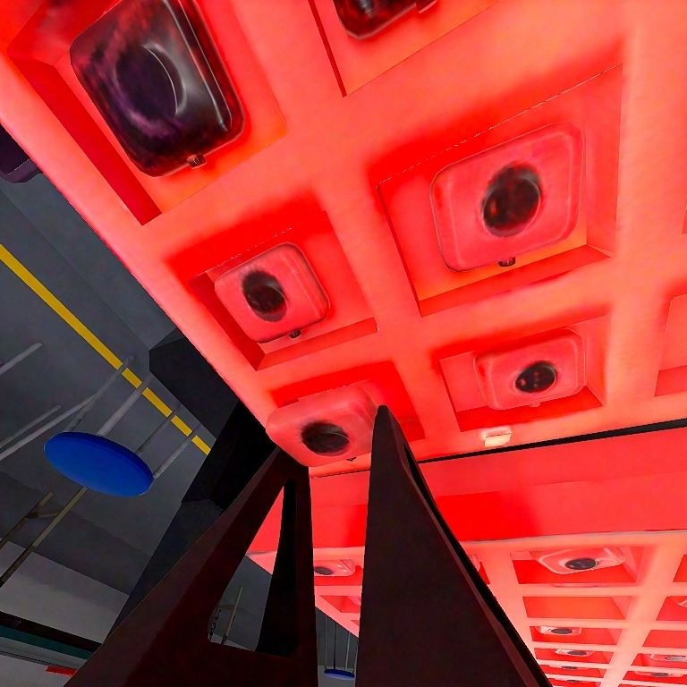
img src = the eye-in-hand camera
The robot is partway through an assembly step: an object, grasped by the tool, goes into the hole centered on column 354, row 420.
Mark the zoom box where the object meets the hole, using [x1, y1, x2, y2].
[170, 180, 510, 520]
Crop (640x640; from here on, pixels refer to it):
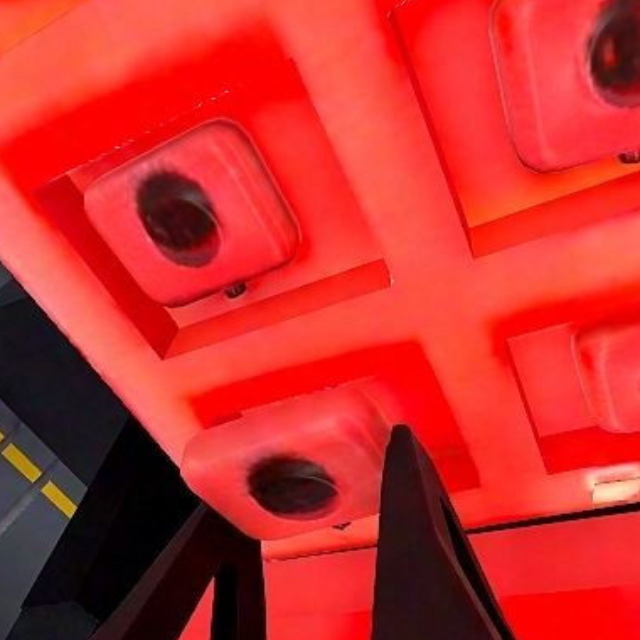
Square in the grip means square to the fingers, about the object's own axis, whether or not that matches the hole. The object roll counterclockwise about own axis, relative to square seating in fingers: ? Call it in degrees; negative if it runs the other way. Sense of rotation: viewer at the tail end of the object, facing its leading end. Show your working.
Across its leading end, its midline runs from [219, 479] to [394, 426]
Square in the fingers, that would run from [222, 482] to [392, 423]
So it's rolled about 3° clockwise
=> -3
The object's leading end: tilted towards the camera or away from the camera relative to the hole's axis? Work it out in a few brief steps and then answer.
Leading end at [302, 454]
10 mm back along its center line: [301, 498]
If it were straight, that would be at [295, 495]
The difference has a component of 2.6 px away from the camera
At about 3.18 px/mm, that's 2.6 / 3.18 = 0.8 mm
Its tail end leans asin(0.8 / 10) = 5° that way, so its leading end points towards the camera
=> towards
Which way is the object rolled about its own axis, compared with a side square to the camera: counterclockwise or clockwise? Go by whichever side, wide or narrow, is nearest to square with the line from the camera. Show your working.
Across its leading end, its midline runs from [219, 479] to [394, 426]
Square to the camera, that would run from [203, 453] to [400, 455]
So it's rolled about 28° counterclockwise
=> counterclockwise
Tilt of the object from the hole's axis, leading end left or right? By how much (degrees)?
left, 7 degrees
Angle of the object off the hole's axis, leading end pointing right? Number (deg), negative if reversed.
-7
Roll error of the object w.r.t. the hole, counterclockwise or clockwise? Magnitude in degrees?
counterclockwise, 1 degree
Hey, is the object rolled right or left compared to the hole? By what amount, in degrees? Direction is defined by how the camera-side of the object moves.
left, 1 degree
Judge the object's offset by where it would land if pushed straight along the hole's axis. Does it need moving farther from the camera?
Yes.
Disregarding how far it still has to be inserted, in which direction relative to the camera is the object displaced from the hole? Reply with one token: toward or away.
toward
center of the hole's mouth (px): [347, 453]
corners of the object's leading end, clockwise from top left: [171, 437], [359, 372], [422, 470], [259, 515]
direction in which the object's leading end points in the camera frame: [-0.02, -0.64, 0.77]
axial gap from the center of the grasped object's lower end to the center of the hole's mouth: 22.6 mm
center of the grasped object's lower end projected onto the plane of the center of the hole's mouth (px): [315, 381]
